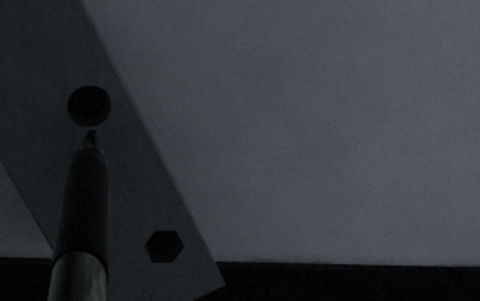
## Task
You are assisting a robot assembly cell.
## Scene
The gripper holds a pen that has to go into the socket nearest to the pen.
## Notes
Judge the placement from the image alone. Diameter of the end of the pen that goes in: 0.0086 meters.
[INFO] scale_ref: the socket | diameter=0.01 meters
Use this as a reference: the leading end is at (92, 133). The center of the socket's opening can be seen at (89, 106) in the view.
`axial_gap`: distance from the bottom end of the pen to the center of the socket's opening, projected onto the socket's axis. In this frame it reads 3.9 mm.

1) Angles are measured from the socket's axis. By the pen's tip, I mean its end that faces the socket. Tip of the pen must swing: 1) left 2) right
1
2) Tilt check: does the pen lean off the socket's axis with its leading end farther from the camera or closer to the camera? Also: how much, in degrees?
8 deg farther
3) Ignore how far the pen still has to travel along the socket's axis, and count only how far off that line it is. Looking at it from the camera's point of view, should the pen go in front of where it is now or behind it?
front
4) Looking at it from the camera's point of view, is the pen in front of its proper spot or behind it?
behind
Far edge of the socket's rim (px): (95, 125)
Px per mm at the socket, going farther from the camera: 4.1
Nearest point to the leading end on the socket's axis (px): (91, 112)
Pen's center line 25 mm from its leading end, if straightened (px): (107, 184)
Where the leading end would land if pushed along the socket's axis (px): (90, 127)
